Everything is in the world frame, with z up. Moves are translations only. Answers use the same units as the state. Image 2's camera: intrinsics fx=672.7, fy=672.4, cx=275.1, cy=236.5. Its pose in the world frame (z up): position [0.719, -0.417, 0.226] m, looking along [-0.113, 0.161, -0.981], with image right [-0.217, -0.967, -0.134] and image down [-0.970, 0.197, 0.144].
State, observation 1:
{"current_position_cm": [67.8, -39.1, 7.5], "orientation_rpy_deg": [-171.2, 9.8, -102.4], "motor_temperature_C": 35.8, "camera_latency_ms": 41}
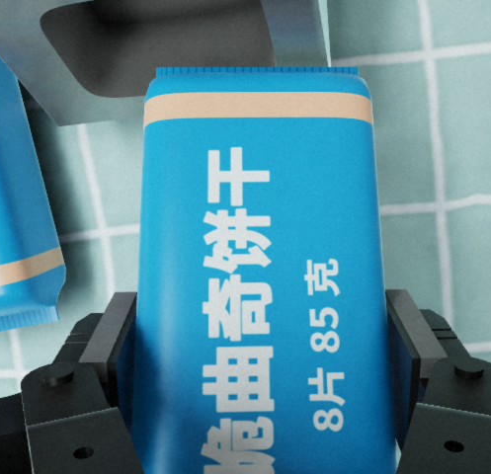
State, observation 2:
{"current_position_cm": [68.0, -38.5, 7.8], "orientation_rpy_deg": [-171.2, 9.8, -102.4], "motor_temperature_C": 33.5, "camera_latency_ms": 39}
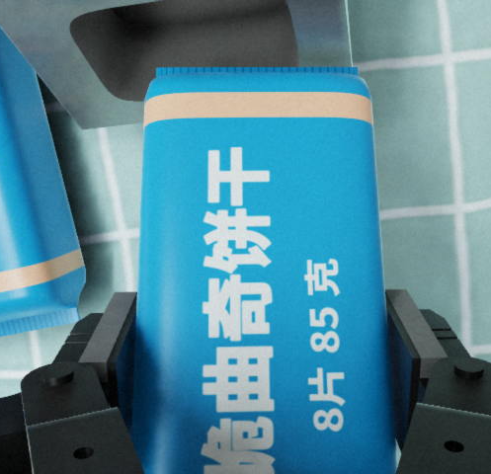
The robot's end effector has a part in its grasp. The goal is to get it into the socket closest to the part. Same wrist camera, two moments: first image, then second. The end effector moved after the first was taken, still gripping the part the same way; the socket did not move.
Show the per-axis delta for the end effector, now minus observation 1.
[0.2, 0.6, 0.3]
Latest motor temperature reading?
33.5 C
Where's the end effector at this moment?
[68.0, -38.5, 7.8]
